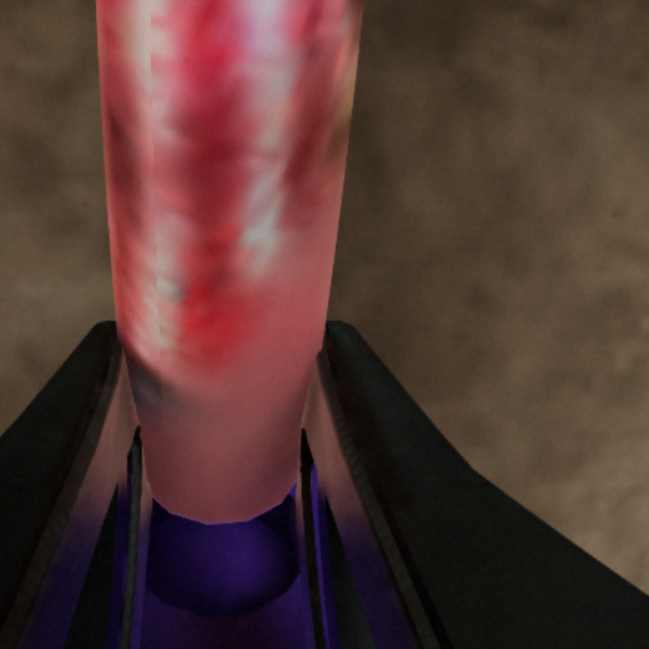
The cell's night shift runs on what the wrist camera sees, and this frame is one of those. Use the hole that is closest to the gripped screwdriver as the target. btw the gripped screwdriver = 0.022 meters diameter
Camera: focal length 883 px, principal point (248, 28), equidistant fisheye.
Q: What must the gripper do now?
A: It's lined up and straight, so slide it straight in.
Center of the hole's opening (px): (216, 536)
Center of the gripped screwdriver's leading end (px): (217, 462)
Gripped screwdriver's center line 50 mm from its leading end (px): (226, 139)
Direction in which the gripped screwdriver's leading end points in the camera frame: [-0.04, 0.89, 0.46]
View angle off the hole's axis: 30.6°
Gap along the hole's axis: 18.6 mm
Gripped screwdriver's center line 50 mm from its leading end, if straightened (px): (236, 135)
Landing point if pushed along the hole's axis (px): (213, 535)
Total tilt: 1.2°
